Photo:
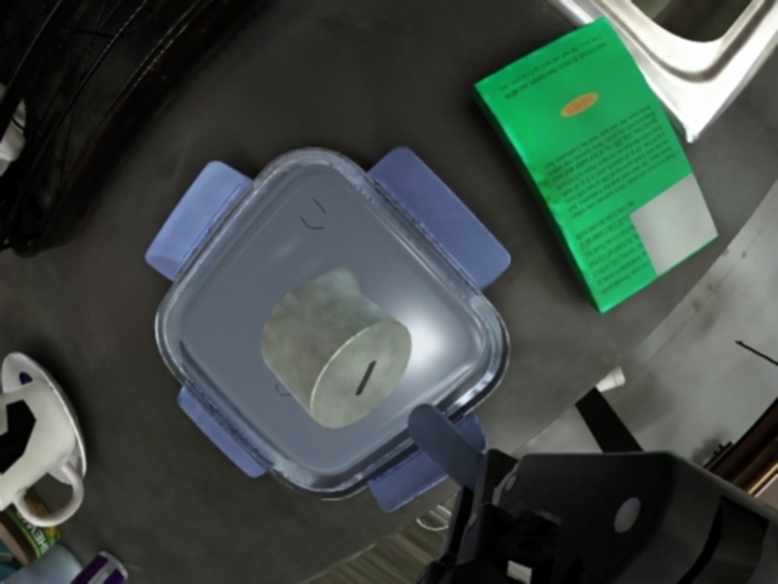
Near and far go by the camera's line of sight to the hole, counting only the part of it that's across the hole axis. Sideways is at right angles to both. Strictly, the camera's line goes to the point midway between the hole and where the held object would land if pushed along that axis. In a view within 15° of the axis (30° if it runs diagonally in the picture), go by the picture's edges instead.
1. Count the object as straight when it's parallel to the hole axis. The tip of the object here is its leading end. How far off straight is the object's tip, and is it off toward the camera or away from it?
5.1°, away from the camera
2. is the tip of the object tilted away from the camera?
yes
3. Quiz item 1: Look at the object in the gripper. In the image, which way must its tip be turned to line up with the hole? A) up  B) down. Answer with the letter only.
B
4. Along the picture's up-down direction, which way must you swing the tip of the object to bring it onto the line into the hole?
Downward
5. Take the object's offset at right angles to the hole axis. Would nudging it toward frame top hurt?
Yes
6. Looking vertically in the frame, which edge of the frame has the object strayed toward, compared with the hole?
The top edge
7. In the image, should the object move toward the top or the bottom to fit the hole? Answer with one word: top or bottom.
bottom
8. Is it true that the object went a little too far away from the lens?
Yes
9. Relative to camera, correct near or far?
Near
